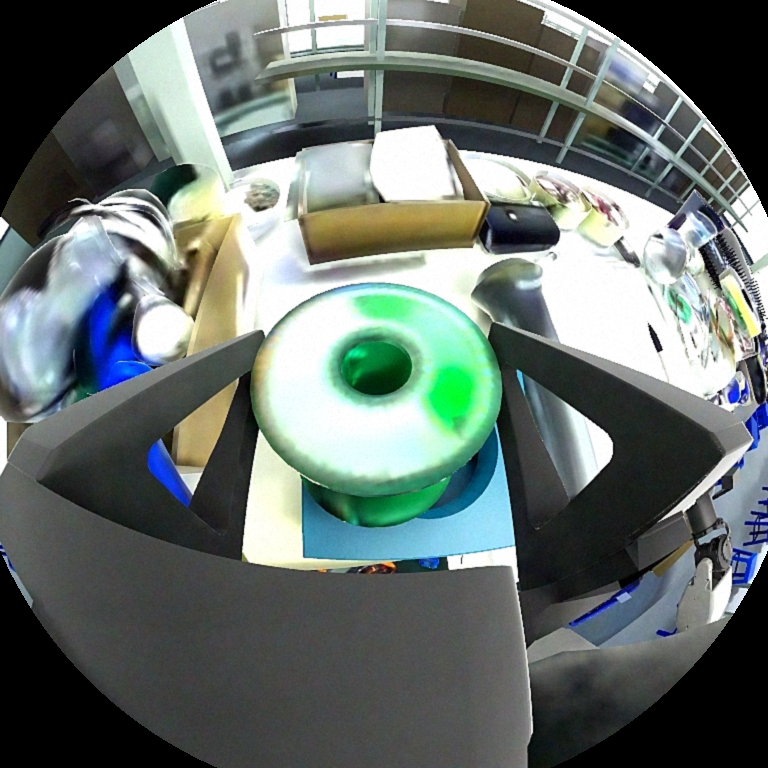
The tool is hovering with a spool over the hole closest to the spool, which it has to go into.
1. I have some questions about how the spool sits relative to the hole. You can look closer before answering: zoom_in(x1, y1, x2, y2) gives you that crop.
zoom_in(130, 270, 540, 680)
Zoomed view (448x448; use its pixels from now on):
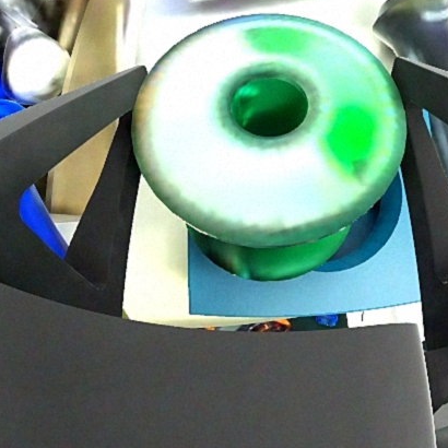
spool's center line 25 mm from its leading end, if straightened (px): [269, 190]
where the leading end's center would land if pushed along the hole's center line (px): [268, 196]
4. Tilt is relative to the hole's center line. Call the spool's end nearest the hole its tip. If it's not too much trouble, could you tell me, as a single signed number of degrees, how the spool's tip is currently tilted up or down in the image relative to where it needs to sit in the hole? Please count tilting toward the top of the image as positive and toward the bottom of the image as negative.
-16°
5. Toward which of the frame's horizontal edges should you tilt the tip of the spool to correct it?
Toward the top edge
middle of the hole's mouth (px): [330, 194]
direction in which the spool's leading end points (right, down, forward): [-0.03, 0.54, 0.84]
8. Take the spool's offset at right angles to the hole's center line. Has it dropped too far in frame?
Yes
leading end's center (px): [268, 194]
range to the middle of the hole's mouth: 16.3 cm
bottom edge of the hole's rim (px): [331, 272]
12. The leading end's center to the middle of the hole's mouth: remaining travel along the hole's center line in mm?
Hard to tell from nearly end-on: roughly 7 to 25 mm. A look from the side would help.
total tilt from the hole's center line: 16°
